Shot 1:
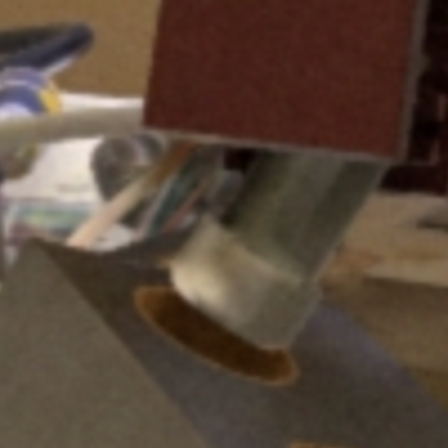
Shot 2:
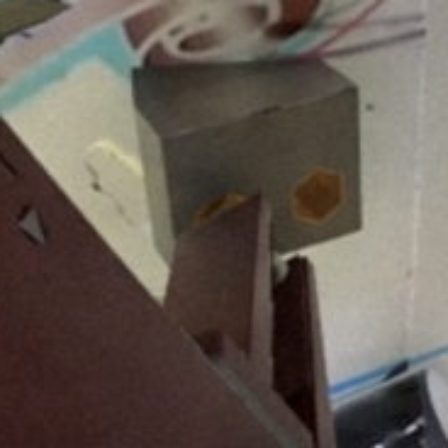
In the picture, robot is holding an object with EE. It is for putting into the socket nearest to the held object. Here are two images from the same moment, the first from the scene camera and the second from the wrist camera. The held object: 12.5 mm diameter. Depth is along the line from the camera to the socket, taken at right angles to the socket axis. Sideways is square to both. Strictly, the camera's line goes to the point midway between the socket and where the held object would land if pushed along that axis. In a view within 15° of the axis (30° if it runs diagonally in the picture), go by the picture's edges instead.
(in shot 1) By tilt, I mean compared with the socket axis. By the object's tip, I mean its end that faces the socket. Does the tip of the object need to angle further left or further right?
Further right
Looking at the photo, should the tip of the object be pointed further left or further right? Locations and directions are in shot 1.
It should be pointed further right.
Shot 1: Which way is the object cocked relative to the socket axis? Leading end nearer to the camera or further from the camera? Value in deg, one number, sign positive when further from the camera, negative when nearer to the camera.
-9
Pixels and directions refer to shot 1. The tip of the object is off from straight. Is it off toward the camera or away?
toward
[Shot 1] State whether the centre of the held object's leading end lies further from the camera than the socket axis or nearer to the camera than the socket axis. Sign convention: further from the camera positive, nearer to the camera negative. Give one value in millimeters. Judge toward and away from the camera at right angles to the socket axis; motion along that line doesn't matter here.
-0.5
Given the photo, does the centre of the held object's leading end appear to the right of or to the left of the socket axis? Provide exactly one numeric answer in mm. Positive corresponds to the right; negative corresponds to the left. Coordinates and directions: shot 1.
-0.2
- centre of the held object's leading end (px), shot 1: (224, 315)
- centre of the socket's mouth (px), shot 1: (217, 333)
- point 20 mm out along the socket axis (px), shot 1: (319, 128)
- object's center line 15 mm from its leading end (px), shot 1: (319, 168)
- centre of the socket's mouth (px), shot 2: (225, 223)
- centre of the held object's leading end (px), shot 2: (229, 228)
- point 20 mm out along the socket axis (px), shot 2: (259, 265)
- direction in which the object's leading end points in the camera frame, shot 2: [-0.31, -0.27, 0.91]
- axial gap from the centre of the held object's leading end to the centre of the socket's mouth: 1.9 mm
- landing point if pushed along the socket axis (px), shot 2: (226, 225)
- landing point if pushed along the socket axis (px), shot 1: (214, 334)
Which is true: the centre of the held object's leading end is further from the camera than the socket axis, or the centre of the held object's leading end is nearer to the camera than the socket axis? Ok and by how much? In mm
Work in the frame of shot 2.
further, 0.5 mm
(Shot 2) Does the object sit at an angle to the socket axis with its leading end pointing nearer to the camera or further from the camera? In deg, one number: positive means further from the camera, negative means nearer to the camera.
+10
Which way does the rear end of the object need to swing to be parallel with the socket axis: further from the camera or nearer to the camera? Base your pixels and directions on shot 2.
further
